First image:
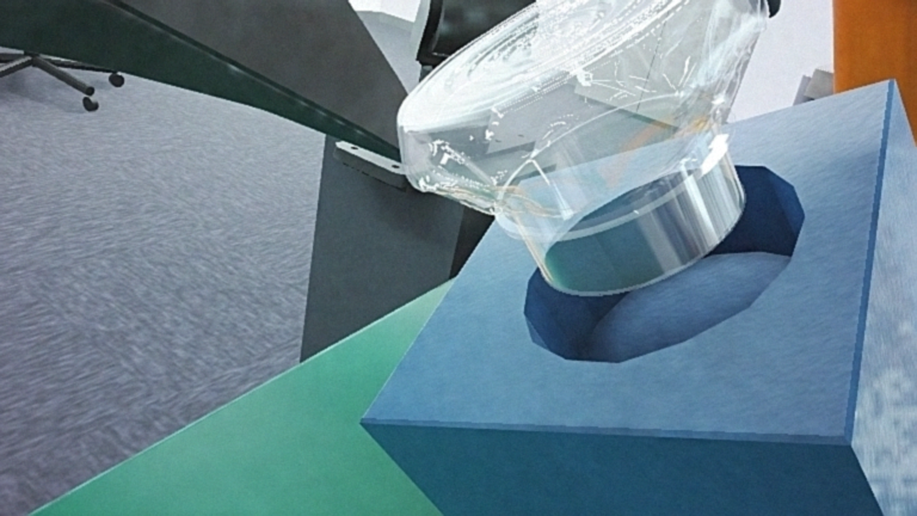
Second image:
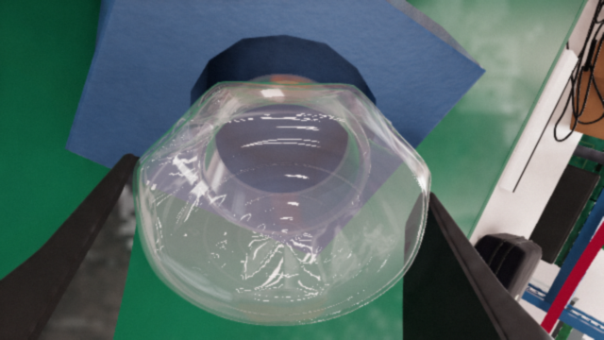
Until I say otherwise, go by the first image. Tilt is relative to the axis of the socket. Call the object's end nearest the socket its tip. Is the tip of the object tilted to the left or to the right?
The tip is tilted to the left.
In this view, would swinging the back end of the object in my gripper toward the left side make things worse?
No
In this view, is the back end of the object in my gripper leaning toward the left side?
No
